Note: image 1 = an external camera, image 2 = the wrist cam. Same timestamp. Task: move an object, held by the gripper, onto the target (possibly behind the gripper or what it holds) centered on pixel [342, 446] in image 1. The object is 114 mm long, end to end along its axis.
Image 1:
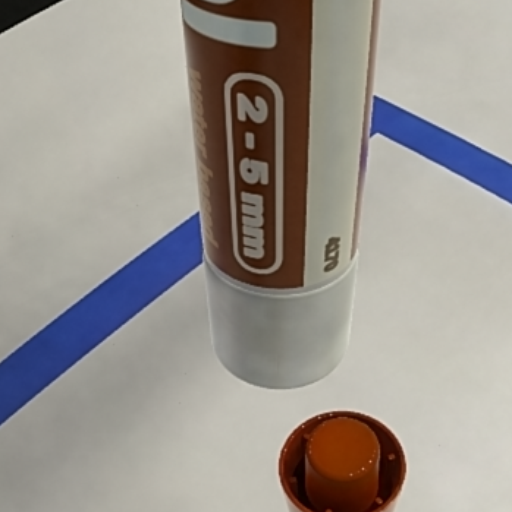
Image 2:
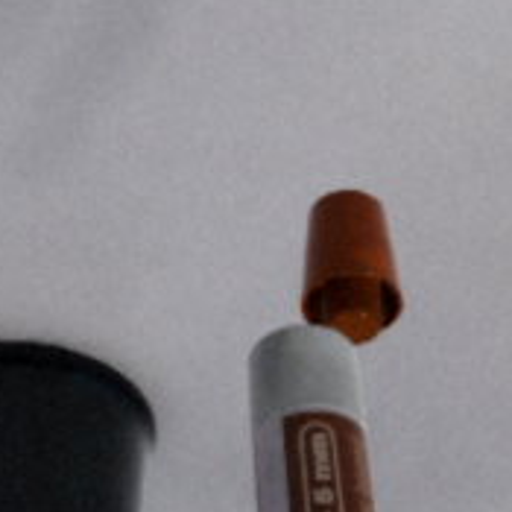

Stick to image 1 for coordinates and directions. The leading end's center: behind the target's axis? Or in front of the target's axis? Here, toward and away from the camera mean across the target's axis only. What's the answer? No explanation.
Behind
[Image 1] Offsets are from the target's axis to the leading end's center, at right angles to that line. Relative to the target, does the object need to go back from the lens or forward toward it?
Forward toward the lens, 9.2 mm.
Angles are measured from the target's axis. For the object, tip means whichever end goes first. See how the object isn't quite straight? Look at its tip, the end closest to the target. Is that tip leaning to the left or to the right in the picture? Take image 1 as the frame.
Left
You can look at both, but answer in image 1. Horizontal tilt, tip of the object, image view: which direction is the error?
Left
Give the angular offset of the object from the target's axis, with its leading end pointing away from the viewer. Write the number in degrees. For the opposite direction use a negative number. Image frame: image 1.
-3
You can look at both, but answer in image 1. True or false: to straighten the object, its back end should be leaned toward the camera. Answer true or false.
true
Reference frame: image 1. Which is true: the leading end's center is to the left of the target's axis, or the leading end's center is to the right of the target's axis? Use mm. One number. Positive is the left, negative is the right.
7.5
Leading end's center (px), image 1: [280, 335]
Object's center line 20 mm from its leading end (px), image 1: [280, 215]
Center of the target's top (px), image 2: [353, 329]
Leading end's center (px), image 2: [301, 361]
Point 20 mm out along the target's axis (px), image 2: [358, 423]
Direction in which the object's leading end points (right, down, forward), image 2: [-0.10, -0.82, 0.56]
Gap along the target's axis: 13.0 mm
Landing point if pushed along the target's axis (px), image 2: [300, 300]
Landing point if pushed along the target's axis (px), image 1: [285, 391]
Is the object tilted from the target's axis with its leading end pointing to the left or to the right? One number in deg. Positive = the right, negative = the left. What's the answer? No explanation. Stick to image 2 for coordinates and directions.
-3
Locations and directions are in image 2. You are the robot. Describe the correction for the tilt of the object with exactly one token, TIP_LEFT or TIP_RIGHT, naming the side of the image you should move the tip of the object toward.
TIP_RIGHT
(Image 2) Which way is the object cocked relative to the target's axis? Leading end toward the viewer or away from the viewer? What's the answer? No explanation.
Away
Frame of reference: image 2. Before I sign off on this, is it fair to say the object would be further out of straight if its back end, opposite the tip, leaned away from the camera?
No
